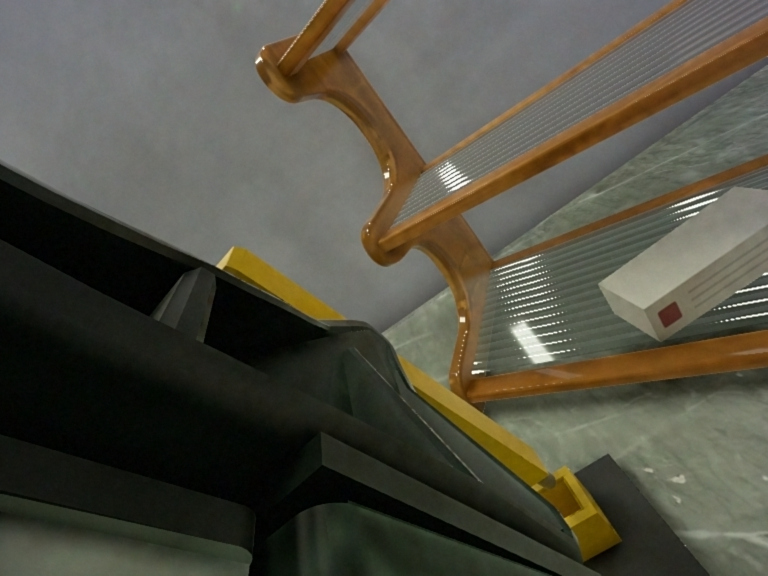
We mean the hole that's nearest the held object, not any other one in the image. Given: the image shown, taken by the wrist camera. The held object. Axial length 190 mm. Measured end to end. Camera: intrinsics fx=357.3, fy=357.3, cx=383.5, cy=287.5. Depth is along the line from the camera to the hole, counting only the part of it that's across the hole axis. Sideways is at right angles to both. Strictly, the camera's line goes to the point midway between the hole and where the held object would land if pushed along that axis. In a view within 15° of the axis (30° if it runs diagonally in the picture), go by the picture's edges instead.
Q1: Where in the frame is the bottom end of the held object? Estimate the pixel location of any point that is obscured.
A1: (550, 482)
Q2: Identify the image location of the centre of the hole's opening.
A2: (558, 500)
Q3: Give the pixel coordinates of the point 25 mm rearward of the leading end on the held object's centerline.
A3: (526, 467)
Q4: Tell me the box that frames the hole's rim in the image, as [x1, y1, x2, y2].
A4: [535, 477, 583, 525]
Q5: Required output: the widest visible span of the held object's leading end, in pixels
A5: 15
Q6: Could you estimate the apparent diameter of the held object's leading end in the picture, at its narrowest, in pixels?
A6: 13
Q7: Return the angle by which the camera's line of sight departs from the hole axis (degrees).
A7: 31
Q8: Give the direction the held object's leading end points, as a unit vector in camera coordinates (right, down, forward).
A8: [0.69, 0.55, 0.47]
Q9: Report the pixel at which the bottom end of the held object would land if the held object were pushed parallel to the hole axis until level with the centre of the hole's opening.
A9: (553, 485)
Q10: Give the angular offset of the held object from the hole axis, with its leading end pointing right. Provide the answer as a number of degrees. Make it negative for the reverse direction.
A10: 9
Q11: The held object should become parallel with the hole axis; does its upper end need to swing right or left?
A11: Right
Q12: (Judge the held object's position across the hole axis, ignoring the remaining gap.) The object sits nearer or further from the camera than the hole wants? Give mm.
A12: Further, 7 mm.
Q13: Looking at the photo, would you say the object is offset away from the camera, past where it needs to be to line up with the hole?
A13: Yes
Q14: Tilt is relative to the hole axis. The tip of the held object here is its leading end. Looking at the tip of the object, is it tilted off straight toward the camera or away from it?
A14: Away
